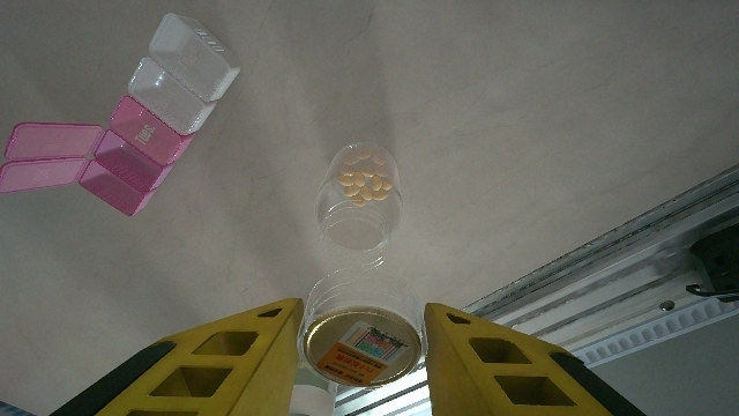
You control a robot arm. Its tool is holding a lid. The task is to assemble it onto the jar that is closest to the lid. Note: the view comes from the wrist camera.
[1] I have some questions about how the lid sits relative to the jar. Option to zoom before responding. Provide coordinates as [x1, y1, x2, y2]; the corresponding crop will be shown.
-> [250, 140, 460, 350]
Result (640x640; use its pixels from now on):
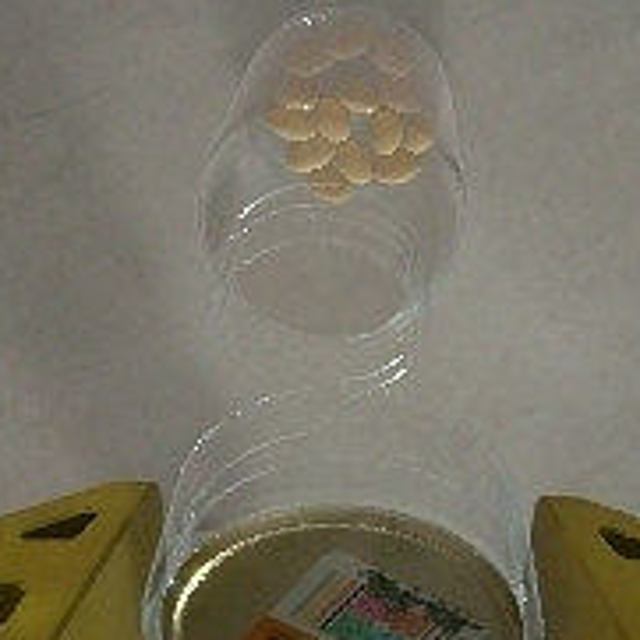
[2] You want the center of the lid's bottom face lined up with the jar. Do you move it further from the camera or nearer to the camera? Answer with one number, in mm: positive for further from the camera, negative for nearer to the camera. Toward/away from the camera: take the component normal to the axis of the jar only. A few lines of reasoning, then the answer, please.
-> Leading end at (348, 523), jar at (316, 327)
Gap along the axis ≈ 38.2 mm
Pushed straight on, it lands at (360, 322)
Its miss has a component of 9.2 px nearer to the camera
Scale that way ≈ 5.4 px/mm
Offset = 9.2 / 5.4 = 1.7 mm
Answer: 1.7
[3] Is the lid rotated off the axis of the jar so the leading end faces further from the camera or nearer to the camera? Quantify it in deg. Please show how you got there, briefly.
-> Leading end at (348, 523)
10 mm back along its center line: (343, 600)
If it were straight, that would be at (343, 602)
The difference has a component of 1.9 px nearer to the camera
At about 6.57 px/mm, that's 1.9 / 6.57 = 0.3 mm
Its rear end leans asin(0.3 / 10) = 2° that way, so its leading end points further from the camera
Answer: further, 2 degrees
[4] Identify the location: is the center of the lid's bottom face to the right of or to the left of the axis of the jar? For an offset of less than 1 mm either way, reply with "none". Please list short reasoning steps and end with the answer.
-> Leading end at (348, 523), jar at (316, 327)
Gap along the axis ≈ 38.2 mm
Pushed straight on, it lands at (360, 322)
Its miss has a component of 43.2 px to the right
Scale that way ≈ 6.66 px/mm
Offset = 43.2 / 6.66 = 6.5 mm
Answer: right
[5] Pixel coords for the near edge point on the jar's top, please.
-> (324, 231)
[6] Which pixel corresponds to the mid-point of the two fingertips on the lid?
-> (345, 521)
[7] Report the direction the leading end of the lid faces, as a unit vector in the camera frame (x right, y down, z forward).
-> [0.03, -0.45, 0.89]
